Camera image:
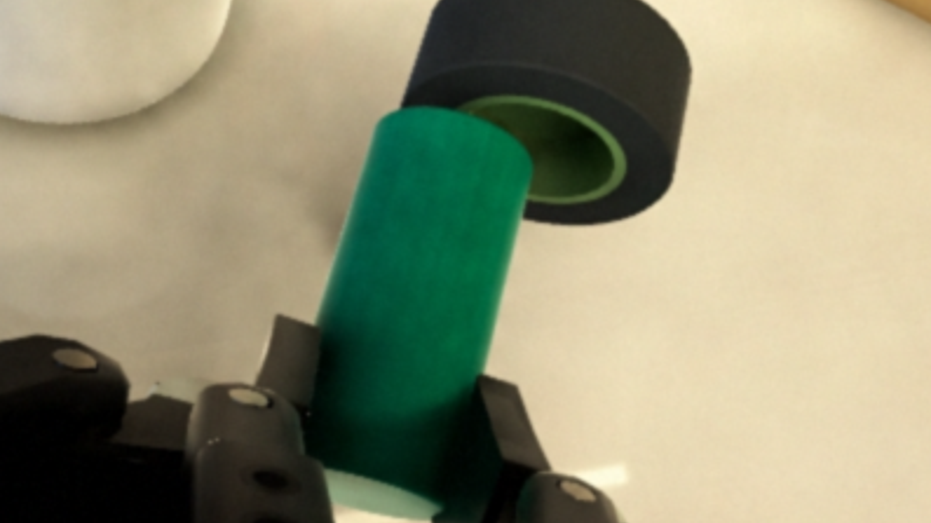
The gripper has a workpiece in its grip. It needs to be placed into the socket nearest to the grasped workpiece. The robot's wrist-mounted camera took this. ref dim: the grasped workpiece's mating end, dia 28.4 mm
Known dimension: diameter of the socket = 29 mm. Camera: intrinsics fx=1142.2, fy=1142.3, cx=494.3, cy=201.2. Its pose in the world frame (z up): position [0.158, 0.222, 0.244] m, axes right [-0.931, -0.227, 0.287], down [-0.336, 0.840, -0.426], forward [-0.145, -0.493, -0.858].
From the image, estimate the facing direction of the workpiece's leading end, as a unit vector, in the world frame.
[0.02, -1.00, 0.06]
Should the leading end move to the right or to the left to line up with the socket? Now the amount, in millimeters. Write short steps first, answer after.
Leading end at (454, 149), socket at (533, 152)
Gap along the axis ≈ 5.2 mm
Pushed straight in, it lands at (461, 124)
Its miss has a component of 76.9 px to the left
Scale that way ≈ 5.67 px/mm
Offset = 76.9 / 5.67 = 13.6 mm
So: right, 13.6 mm
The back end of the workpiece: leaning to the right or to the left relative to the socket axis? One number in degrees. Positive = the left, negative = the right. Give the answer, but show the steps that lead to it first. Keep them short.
Leading end at (454, 149)
50 mm back along its center line: (376, 425)
If it were straight, that would be at (373, 418)
The difference has a component of 4.2 px to the right
At about 6.55 px/mm, that's 4.2 / 6.55 = 0.6 mm
Its back end leans asin(0.6 / 50) = 1° that way, so its leading end points to the left
So: -1
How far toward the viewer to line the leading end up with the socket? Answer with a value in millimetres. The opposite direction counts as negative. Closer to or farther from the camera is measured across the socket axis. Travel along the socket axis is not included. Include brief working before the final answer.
Leading end at (454, 149), socket at (533, 152)
Gap along the axis ≈ 5.2 mm
Pushed straight in, it lands at (461, 124)
Its miss has a component of 7.6 px toward the viewer
Scale that way ≈ 3.06 px/mm
Offset = 7.6 / 3.06 = 2.5 mm
So: -2.5
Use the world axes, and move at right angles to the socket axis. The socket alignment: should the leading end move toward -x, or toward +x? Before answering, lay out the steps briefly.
Move to the right ≈ 13.6 mm, along [-0.99, 0.00, 0.15]
Move away from the viewer ≈ 2.5 mm, along [-0.15, 0.00, -0.99]
x: 13.6 × -0.99 + 2.5 × -0.15 = -13.8 mm
So: -x
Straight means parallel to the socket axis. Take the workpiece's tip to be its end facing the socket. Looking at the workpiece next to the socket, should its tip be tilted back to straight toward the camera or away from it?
Its tip should be tilted back away from the camera.
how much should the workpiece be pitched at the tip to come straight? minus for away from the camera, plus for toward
-4°
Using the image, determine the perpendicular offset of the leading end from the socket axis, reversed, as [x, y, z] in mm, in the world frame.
[-13.8, 0.0, -0.4]
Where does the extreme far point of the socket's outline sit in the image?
(520, 192)
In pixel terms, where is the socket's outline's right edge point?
(612, 174)
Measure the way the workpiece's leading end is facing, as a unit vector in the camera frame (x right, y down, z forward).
[0.22, -0.87, 0.44]
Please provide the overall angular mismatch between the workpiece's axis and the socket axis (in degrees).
4 deg
